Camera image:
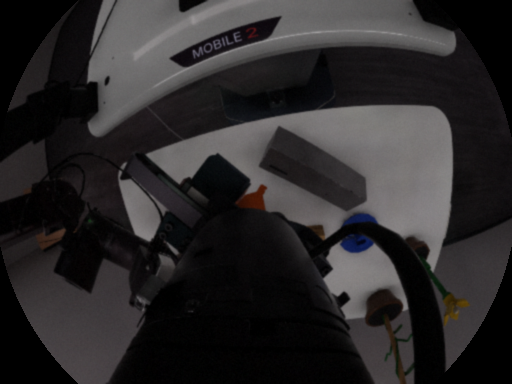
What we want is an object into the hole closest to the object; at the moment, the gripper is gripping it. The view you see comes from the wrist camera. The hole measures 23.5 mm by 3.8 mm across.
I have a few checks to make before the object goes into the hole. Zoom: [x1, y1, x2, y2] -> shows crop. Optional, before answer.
[230, 150, 330, 250]
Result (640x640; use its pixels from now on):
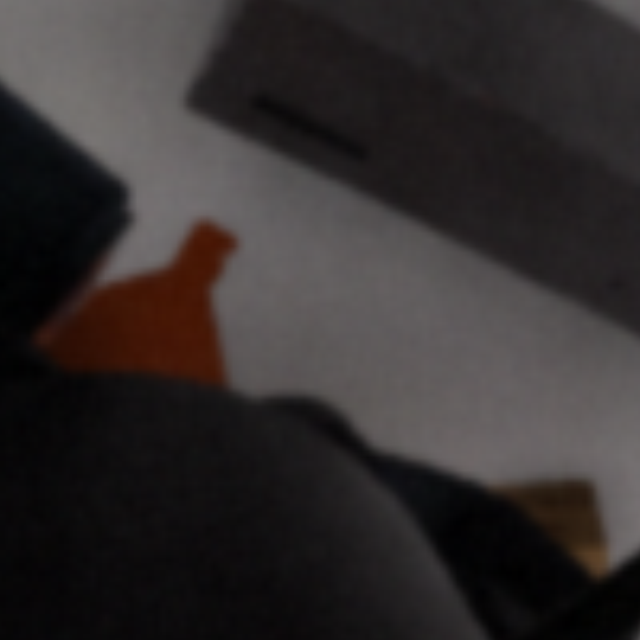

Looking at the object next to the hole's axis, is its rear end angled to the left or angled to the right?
Left

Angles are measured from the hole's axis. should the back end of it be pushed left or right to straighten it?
right

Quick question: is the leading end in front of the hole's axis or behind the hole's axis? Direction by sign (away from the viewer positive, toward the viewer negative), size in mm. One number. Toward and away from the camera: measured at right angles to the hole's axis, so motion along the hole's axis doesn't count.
6
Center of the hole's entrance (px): x=310, y=127
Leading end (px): x=218, y=231
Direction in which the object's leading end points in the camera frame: [0.45, -0.71, 0.54]
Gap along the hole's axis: 23 mm
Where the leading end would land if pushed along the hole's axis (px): x=253, y=132
